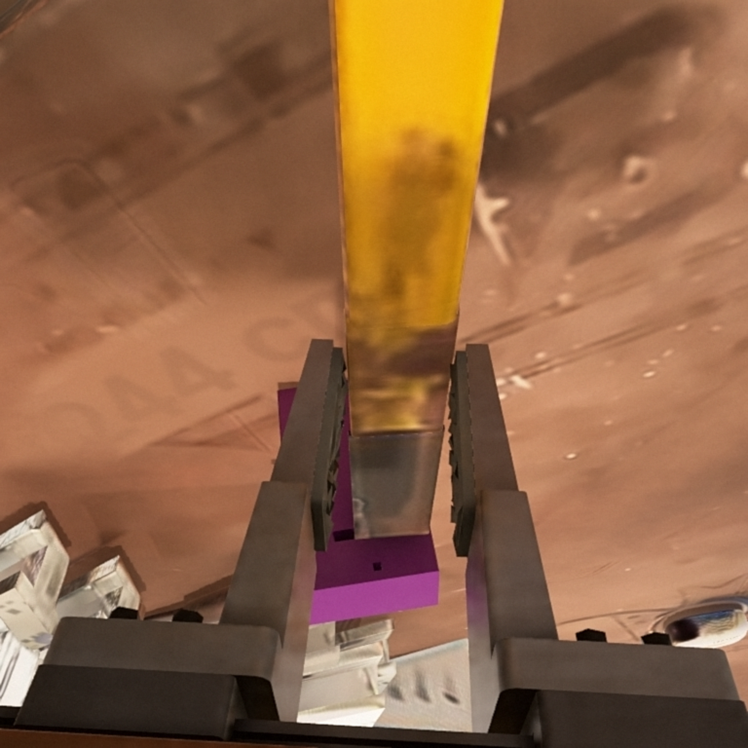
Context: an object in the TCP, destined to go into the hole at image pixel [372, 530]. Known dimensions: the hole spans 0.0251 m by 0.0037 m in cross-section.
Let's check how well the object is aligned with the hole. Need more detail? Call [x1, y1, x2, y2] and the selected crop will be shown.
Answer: [310, 380, 550, 620]
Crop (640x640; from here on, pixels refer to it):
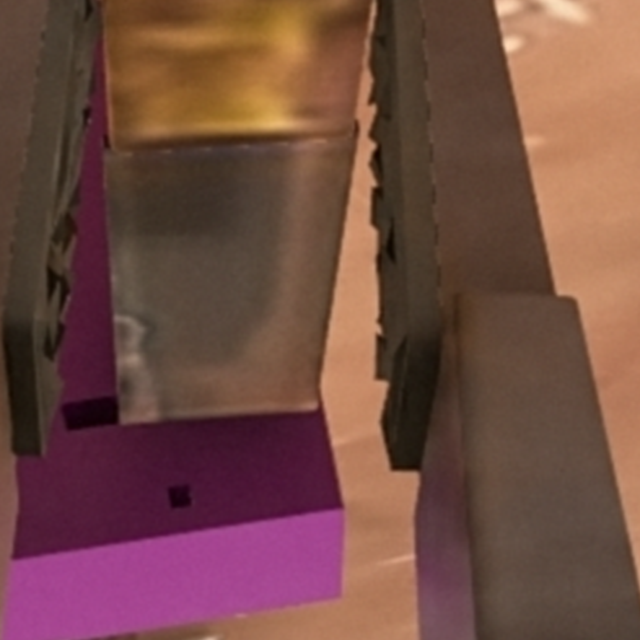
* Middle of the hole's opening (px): (165, 401)
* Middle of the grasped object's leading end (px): (218, 411)
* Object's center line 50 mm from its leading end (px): (228, 201)
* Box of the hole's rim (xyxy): [60, 371, 272, 432]
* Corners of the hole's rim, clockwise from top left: (60, 403), (267, 371), (272, 399), (63, 432)
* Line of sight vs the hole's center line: 24°
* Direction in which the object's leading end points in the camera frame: [0.00, 0.58, 0.81]
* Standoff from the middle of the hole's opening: 4 mm
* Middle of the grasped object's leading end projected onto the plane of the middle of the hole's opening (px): (219, 425)
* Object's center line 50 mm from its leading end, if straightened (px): (198, 193)
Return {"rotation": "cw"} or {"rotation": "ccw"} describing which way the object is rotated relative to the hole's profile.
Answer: {"rotation": "cw"}
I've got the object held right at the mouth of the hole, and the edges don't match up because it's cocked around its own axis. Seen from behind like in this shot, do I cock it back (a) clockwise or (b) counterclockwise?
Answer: b
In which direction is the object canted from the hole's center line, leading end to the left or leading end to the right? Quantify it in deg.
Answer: Left, 3°
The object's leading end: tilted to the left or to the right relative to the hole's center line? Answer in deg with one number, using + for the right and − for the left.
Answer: -3
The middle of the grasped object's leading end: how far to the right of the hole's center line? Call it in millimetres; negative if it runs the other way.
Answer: 6
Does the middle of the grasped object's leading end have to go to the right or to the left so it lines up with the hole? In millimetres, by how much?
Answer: Left, 6 mm
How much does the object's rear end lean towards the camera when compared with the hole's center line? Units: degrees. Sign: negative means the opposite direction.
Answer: 1
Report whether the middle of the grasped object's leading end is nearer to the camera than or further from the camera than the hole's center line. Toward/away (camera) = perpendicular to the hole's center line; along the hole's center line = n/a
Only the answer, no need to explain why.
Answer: Nearer
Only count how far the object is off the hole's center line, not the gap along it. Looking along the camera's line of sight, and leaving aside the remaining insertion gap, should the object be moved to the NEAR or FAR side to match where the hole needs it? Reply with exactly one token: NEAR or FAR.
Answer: FAR
